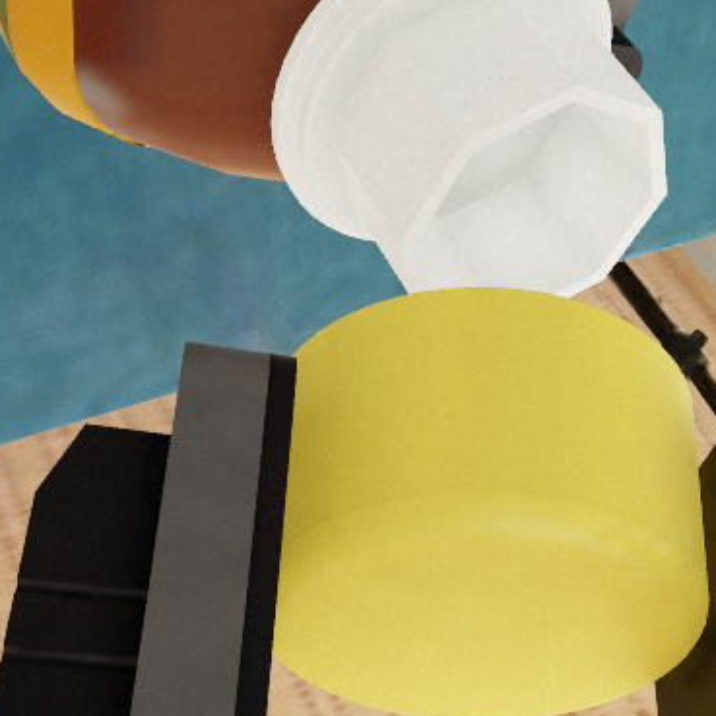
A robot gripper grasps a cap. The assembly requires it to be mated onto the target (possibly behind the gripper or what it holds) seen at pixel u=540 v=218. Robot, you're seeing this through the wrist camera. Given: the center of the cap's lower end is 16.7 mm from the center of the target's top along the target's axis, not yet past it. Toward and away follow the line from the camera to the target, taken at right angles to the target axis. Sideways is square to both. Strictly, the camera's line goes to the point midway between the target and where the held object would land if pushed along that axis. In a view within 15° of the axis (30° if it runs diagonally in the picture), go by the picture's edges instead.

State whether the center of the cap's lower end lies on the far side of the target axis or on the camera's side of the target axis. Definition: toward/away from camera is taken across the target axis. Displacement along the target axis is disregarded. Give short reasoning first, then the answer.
Leading end at (481, 425), target at (540, 218)
Gap along the axis ≈ 16.7 mm
Pushed straight on, it lands at (387, 275)
Its miss has a component of 41.2 px towards the camera
Scale that way ≈ 7.78 px/mm
Offset = 41.2 / 7.78 = 5.3 mm
=> Camera's side
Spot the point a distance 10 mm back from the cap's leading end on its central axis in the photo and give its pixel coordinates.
(481, 541)
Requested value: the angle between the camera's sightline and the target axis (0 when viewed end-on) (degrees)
52
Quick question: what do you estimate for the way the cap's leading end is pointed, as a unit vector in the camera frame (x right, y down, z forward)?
[-0.01, -0.84, 0.55]
